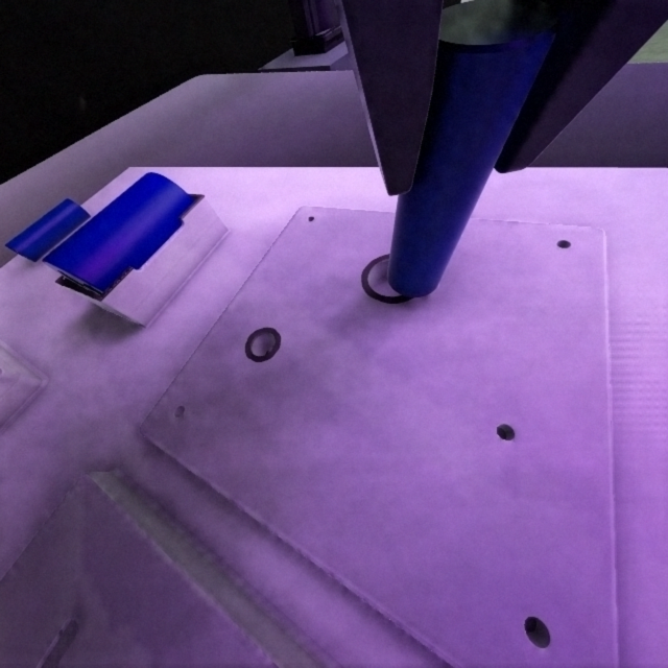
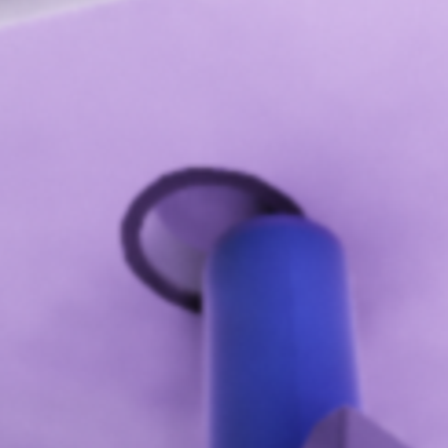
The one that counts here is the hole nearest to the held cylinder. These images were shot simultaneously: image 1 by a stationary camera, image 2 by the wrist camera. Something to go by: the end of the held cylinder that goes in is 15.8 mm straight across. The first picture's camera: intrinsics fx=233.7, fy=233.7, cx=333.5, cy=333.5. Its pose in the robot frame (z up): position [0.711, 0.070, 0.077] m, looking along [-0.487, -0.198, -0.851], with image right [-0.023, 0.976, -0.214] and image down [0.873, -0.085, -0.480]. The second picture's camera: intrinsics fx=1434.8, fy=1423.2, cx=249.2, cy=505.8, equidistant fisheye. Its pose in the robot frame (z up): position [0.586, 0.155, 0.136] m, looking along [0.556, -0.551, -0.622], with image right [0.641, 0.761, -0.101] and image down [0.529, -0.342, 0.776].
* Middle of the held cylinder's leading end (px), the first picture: (412, 277)
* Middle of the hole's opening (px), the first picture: (393, 276)
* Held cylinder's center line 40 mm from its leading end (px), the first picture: (461, 115)
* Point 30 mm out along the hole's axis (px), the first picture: (393, 185)
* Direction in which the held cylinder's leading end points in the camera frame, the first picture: [0.11, 0.42, 0.90]
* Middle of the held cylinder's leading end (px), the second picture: (276, 266)
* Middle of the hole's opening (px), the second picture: (216, 244)
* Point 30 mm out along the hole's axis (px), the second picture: (180, 444)
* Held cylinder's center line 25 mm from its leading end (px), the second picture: (287, 435)
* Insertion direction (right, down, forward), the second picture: [0.10, -0.78, 0.62]
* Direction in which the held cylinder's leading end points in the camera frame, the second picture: [-0.03, -0.78, 0.63]
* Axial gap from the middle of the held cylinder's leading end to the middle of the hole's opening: 3 mm
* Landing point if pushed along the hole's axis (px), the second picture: (279, 247)
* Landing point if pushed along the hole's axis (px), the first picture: (412, 284)
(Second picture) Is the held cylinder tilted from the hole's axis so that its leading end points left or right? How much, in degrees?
Left, 7 degrees
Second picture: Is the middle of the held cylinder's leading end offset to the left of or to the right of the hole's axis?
Right
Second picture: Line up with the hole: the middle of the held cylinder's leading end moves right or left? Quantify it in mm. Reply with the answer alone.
Left, 7 mm
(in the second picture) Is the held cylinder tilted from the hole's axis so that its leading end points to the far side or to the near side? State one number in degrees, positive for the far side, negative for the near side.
1
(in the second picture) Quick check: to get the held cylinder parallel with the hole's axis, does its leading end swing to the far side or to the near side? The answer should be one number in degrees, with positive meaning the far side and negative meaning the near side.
-1
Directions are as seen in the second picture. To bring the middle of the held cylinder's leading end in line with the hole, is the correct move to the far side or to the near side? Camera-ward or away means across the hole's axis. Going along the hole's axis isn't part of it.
Far side
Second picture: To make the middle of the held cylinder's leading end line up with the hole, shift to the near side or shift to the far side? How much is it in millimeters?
Far side, 1 mm
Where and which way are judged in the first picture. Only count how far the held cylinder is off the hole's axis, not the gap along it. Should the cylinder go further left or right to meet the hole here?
left
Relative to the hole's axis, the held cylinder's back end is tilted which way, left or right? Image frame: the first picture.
Right
